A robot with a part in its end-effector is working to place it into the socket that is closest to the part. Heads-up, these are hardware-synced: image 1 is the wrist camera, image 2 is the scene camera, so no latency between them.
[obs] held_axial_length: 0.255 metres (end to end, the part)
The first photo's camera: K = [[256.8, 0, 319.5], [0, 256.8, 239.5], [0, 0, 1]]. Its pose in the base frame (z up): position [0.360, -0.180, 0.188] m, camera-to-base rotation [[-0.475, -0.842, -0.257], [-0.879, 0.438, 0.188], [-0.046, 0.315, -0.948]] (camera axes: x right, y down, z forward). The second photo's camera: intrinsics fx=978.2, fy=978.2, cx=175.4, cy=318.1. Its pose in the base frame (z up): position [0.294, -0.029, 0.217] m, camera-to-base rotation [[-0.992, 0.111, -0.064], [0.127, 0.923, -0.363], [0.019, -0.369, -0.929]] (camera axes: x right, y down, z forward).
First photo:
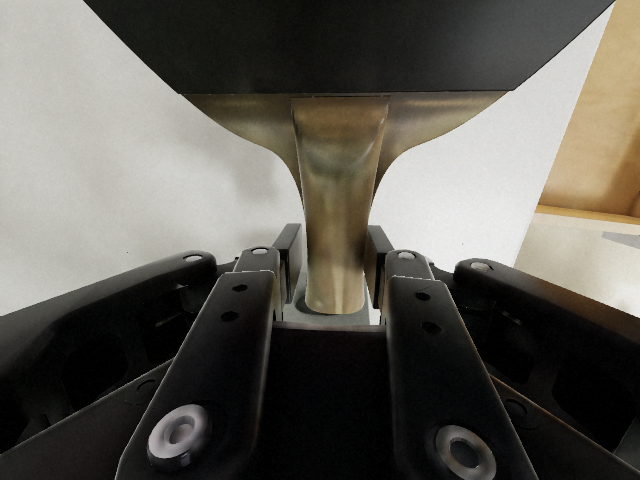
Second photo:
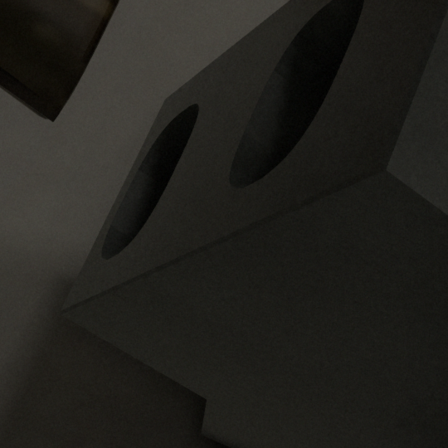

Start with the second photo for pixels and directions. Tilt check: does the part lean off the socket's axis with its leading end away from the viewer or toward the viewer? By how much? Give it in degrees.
3.6 deg toward
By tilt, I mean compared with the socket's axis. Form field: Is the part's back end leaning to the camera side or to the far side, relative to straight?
The back end leans 3.6° to the far side.
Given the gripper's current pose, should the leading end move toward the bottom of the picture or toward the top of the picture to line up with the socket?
Down
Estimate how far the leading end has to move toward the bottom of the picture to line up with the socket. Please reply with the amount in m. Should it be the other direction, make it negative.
+0.0153
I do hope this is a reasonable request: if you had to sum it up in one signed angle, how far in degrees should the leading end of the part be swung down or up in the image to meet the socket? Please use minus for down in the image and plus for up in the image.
-3.5°
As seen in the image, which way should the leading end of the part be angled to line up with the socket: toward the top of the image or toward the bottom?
bottom
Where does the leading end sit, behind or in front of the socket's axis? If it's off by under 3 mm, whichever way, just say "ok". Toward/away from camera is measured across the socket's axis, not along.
In front
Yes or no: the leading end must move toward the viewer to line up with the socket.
No
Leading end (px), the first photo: [334, 299]
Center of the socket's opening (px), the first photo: [321, 296]
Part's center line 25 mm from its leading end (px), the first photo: [335, 268]
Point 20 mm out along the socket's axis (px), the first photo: [321, 279]
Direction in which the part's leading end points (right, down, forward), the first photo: [0.02, 0.75, 0.66]
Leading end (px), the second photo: [92, 49]
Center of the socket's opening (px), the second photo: [149, 181]
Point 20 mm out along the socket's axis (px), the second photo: [69, 128]
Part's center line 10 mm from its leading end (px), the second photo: [45, 21]
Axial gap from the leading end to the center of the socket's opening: 0.0257 m
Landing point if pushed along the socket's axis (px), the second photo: [200, 125]
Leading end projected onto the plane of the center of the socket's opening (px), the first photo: [332, 320]
